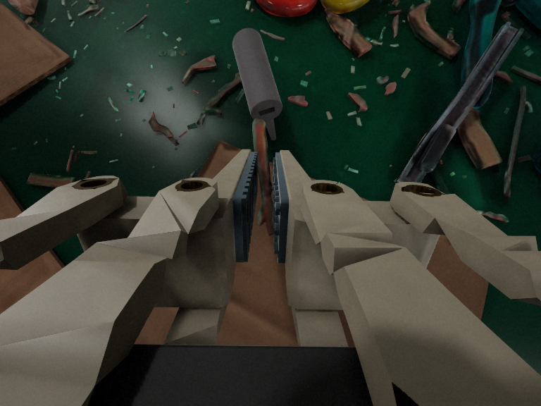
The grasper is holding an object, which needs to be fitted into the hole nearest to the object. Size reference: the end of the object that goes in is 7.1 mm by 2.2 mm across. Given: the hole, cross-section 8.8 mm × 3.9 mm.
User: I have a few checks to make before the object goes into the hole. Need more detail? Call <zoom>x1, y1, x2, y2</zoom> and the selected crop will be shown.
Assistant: <zoom>190, 70, 300, 180</zoom>
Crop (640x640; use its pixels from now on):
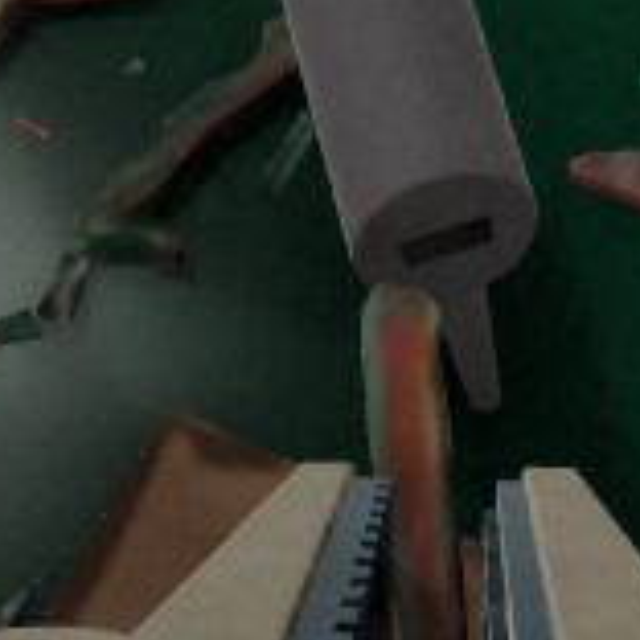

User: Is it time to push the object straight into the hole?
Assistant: No. Swing the object's back end 9 degrees to the right and 10 degrees toward the viewer, pivoting on its leading end. Move the object 5.4 mm to the right and 8.2 mm away from the viewer. Then slide it straight in.

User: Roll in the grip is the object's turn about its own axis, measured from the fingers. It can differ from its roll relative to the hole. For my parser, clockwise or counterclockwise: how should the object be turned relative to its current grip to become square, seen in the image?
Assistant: clockwise

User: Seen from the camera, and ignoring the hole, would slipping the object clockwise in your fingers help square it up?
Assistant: Yes

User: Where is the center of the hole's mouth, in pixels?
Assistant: [445, 242]

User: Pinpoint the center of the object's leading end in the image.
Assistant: [394, 284]

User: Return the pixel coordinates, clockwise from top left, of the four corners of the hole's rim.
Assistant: [396, 244], [489, 214], [494, 241], [404, 269]

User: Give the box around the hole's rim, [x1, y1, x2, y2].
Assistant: [396, 214, 494, 269]

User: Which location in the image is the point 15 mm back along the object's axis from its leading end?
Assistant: [412, 457]

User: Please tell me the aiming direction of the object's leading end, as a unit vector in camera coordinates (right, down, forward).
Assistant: [-0.11, -0.99, 0.05]

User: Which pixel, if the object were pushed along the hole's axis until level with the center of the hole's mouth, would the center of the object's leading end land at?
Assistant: [371, 203]
